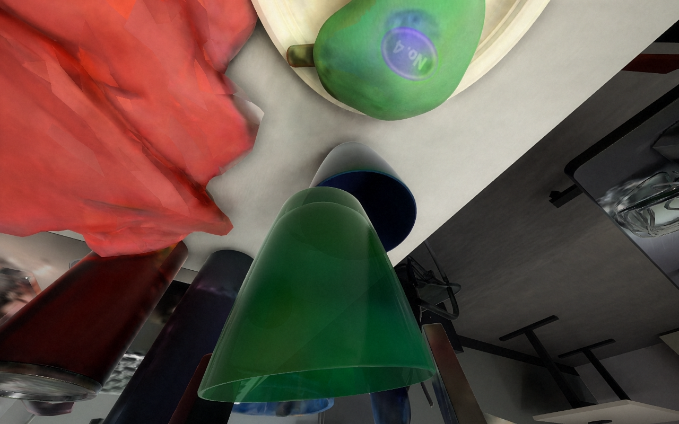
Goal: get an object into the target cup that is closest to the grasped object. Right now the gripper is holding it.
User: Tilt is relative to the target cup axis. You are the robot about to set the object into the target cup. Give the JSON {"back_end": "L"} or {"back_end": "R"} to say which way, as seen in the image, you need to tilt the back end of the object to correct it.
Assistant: {"back_end": "L"}
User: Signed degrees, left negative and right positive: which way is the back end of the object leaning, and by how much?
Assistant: +3°
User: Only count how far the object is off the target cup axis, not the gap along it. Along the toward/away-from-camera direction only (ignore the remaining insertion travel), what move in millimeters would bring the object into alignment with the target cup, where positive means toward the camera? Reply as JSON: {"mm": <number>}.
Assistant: {"mm": -11.1}
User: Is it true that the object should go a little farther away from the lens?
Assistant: Yes
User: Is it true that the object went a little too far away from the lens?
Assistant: No
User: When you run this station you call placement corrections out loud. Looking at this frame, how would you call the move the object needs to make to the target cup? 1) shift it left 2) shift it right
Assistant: 2
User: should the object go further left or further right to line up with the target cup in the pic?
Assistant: further right
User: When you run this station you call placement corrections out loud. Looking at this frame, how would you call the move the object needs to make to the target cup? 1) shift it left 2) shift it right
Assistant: 2
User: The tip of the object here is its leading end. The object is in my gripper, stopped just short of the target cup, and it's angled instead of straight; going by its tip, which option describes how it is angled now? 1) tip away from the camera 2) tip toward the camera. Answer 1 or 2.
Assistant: 2
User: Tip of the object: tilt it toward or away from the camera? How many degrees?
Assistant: Away, 7°
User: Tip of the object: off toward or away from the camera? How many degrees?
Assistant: Toward, 7°
